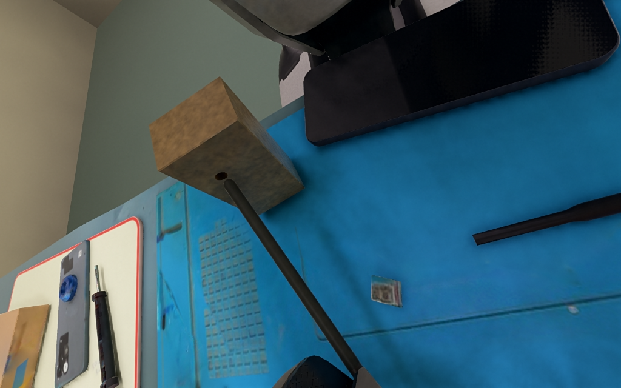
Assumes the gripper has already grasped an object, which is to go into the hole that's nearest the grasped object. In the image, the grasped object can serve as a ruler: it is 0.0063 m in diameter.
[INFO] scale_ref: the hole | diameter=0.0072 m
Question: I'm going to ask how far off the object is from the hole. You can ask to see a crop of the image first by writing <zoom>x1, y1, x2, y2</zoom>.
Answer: <zoom>180, 130, 280, 230</zoom>
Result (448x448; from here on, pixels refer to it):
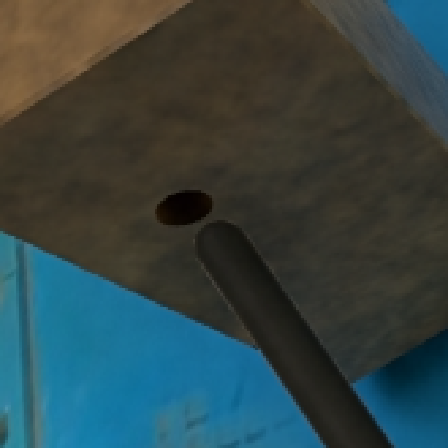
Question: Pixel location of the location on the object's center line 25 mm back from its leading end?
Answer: [322, 392]
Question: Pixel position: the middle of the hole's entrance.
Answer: [184, 208]
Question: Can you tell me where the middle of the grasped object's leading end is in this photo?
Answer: [208, 226]
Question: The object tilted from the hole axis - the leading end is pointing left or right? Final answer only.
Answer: Left
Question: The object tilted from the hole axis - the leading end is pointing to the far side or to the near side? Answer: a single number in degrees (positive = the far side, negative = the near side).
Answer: -9
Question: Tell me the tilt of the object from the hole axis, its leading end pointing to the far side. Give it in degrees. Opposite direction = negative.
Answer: -9
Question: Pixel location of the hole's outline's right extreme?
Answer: [212, 200]
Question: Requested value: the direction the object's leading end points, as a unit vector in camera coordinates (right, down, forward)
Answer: [-0.60, -0.78, 0.21]
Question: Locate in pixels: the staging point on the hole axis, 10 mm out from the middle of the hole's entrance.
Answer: [205, 271]
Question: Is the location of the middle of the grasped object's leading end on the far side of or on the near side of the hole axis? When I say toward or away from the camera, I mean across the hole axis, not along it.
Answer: Near side
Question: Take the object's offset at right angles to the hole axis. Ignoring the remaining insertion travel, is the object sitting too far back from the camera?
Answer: No.
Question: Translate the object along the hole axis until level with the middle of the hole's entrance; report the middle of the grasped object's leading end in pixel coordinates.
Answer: [189, 170]
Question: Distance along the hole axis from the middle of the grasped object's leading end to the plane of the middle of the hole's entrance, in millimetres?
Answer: 8.7 mm
